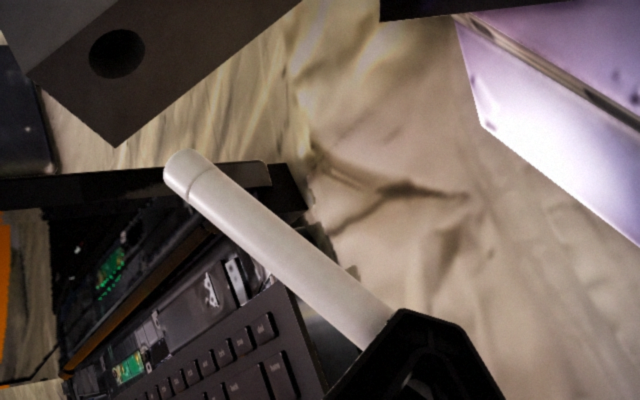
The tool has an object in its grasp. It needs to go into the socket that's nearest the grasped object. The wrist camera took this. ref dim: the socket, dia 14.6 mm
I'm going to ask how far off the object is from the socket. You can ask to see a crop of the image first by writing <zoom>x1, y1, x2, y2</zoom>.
<zoom>0, 0, 370, 370</zoom>
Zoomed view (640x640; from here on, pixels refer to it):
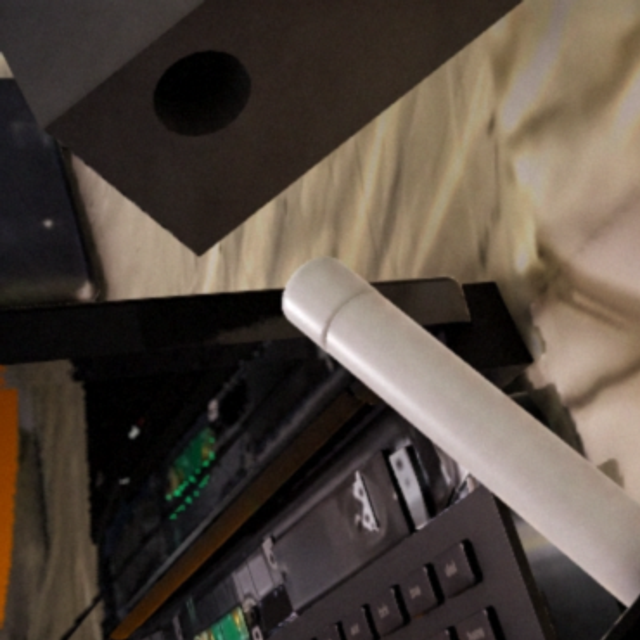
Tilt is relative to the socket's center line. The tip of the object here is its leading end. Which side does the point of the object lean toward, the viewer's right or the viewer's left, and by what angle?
The viewer's left, 15°
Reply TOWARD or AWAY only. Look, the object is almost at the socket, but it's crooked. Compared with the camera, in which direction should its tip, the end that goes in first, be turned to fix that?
AWAY
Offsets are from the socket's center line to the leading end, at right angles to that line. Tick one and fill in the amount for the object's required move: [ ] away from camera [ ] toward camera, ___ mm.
Toward camera, 7 mm
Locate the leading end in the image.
[306, 283]
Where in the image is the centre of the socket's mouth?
[202, 94]
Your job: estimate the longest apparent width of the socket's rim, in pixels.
102 px
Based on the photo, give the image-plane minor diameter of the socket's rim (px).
81 px
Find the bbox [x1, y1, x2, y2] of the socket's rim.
[153, 51, 250, 135]
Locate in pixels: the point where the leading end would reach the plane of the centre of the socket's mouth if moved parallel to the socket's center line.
[210, 131]
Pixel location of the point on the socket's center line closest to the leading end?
[301, 246]
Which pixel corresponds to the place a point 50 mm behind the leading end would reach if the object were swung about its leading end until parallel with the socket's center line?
[485, 565]
